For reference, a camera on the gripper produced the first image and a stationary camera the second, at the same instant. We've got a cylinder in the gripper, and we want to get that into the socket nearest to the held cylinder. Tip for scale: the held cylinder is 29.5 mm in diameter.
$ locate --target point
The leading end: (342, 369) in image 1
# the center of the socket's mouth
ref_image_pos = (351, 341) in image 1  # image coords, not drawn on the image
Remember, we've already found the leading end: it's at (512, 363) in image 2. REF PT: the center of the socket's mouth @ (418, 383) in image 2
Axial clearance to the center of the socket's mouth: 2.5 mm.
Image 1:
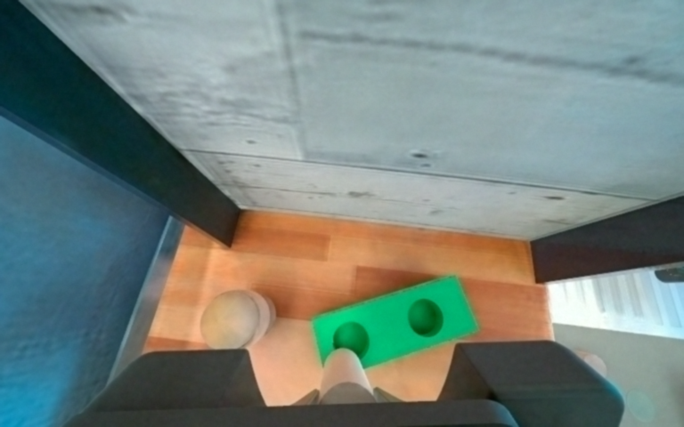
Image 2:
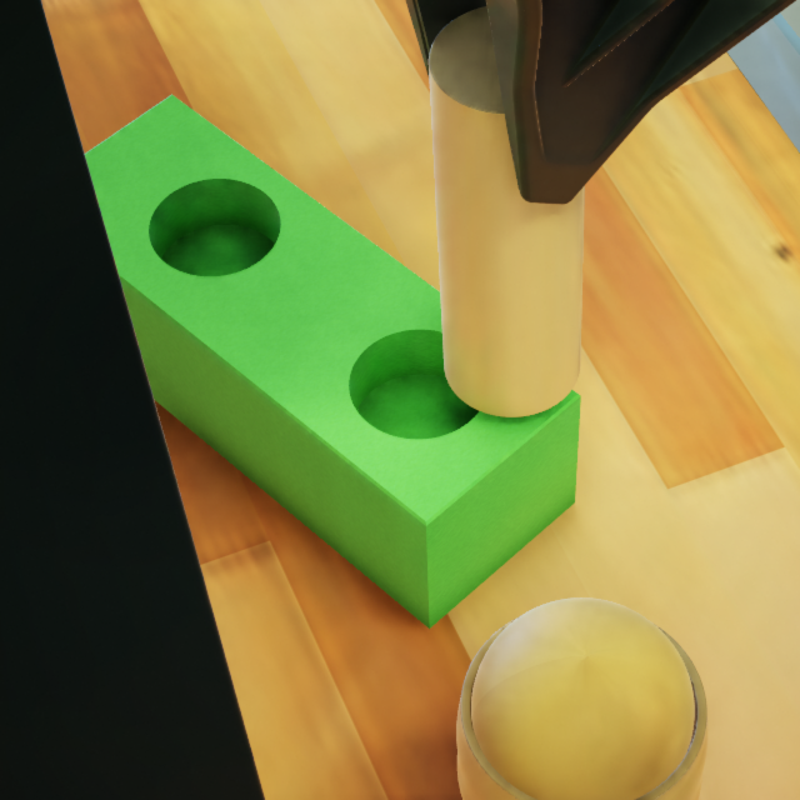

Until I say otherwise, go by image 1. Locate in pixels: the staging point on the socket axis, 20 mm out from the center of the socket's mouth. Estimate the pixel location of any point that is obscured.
(352, 345)
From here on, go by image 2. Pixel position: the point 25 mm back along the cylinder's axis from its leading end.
(511, 287)
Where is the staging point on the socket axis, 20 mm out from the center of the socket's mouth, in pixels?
(416, 324)
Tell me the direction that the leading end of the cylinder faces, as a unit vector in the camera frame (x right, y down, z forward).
[0.05, 0.62, 0.79]
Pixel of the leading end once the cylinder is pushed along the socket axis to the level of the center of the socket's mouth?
(512, 370)
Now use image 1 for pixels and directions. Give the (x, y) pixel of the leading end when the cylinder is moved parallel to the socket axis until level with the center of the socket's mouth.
(342, 368)
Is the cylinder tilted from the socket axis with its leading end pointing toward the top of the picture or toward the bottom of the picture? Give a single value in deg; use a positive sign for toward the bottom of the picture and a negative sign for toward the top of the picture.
+0.9
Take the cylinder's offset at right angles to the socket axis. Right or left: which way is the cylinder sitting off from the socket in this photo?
left
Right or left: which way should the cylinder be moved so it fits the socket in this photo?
right
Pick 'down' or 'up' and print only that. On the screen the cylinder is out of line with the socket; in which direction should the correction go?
up
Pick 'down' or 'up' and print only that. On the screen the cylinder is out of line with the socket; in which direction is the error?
down
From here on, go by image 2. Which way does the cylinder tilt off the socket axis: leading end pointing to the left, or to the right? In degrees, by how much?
1.1 degrees right
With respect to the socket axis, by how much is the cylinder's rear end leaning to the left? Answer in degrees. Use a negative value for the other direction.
+1.1
